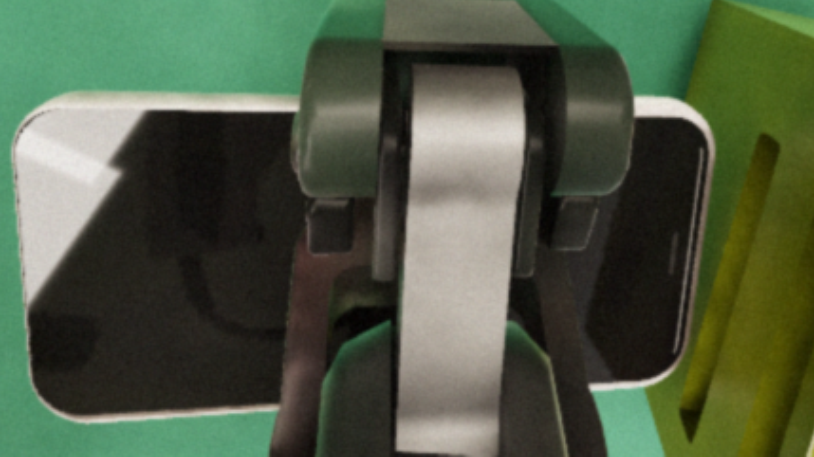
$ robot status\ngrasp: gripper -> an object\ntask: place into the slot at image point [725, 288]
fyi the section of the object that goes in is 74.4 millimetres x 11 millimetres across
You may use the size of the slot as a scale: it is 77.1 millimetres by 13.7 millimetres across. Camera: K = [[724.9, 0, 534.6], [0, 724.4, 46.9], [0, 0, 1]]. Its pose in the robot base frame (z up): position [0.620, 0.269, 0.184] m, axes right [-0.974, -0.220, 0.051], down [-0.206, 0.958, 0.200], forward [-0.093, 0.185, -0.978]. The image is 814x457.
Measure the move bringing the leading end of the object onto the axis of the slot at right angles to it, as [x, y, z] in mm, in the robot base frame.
[0.0, 5.2, 10.8]
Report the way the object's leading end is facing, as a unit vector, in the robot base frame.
[-0.98, -0.14, -0.15]
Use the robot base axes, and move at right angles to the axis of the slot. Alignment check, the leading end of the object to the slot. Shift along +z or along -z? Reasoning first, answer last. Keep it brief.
Move toward the bottom of the picture ≈ 9.2 mm, along [0.00, 0.91, 0.42]
Move to the far side ≈ -7.6 mm, along [0.00, 0.42, -0.91]
z: 9.2 × 0.42 + -7.6 × -0.91 = 10.8 mm
Answer: +z
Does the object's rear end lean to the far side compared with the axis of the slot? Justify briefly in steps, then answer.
If it were straight, the object would be seen about 70° from end-on
It's seen about 66° from end-on
Its rear end leans 70 - 66 = 4° to the near side, so its leading end points to the far side
Answer: No
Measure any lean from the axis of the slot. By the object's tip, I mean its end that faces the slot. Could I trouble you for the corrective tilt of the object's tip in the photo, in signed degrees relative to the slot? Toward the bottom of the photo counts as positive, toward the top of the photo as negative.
+11°
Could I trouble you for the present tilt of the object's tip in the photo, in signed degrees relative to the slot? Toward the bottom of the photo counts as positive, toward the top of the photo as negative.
-11°
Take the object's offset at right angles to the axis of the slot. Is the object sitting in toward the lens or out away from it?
out
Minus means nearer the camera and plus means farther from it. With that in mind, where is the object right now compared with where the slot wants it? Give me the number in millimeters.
+7.6 mm
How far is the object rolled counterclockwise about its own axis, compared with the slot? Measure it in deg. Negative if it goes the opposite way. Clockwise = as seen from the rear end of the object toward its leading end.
-1
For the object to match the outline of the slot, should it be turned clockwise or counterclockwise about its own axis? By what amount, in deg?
1° counterclockwise
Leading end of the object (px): [696, 243]
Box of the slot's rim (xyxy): [677, 127, 781, 449]
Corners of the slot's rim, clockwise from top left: [759, 127], [781, 145], [691, 449], [677, 410]
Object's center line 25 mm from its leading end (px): [600, 245]
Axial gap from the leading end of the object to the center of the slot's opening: 5.7 mm
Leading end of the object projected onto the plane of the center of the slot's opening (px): [717, 247]
